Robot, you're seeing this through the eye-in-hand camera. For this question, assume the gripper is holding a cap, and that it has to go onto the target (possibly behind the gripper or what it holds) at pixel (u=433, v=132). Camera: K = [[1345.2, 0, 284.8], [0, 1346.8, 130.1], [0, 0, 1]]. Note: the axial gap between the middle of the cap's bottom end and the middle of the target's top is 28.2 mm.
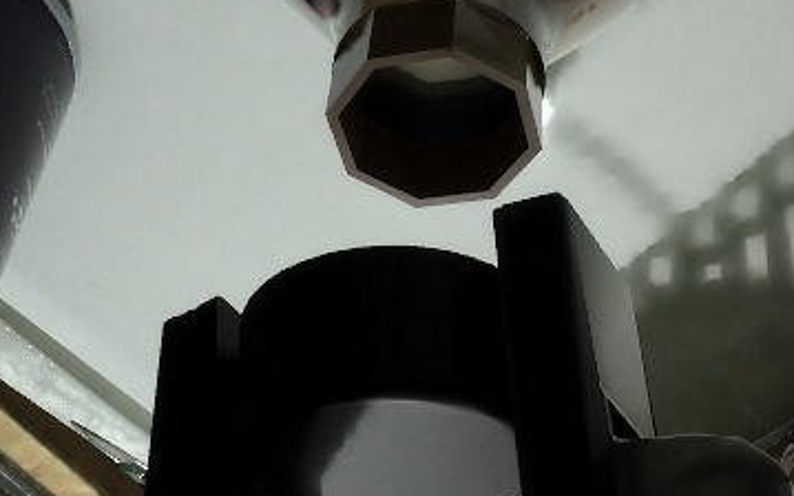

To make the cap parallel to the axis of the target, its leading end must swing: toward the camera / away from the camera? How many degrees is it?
9° away
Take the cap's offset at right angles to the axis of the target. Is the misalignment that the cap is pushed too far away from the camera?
Yes
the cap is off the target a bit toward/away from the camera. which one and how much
away, 2.4 mm
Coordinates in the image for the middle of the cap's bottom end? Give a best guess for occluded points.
[390, 328]
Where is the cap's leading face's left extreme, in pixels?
[239, 325]
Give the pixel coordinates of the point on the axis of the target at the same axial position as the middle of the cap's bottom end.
[415, 316]
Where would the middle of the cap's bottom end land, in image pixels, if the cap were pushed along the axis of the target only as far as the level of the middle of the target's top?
[410, 145]
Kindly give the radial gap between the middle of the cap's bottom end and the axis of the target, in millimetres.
3.4
